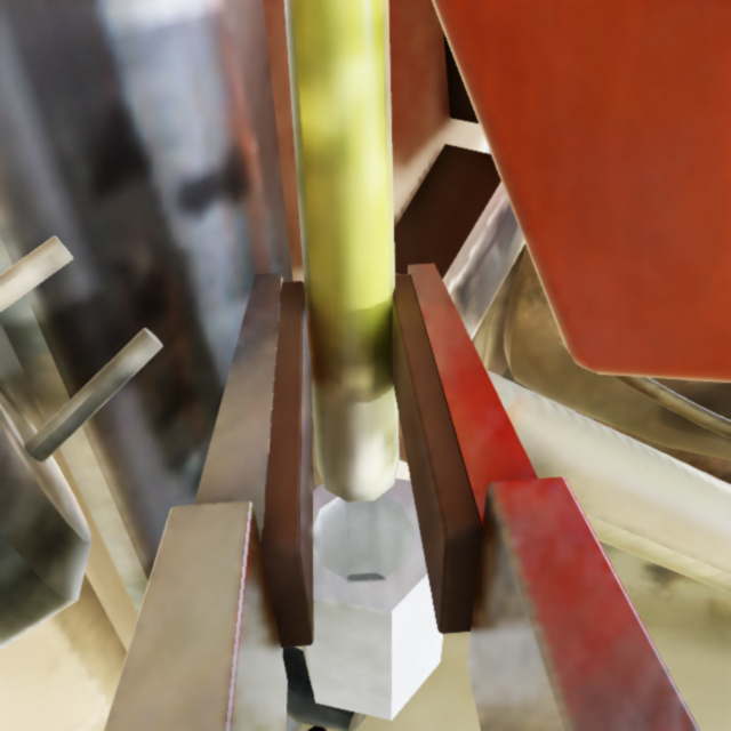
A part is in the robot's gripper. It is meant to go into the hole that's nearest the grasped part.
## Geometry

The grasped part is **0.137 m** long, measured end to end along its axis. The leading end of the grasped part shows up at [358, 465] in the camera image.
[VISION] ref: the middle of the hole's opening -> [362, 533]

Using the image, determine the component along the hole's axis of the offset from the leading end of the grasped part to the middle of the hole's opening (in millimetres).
15.7 mm

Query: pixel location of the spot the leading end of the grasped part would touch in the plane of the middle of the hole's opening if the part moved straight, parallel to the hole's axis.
[360, 520]

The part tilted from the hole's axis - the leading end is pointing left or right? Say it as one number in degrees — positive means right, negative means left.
0

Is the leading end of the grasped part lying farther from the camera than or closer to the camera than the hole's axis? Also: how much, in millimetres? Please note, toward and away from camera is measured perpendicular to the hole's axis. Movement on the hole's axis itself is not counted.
farther, 2.9 mm

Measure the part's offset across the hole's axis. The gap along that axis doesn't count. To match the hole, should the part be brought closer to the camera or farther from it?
Closer

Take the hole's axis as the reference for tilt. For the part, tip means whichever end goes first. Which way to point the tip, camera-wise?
Toward the camera.

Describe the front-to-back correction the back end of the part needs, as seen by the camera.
Leaning away from the camera
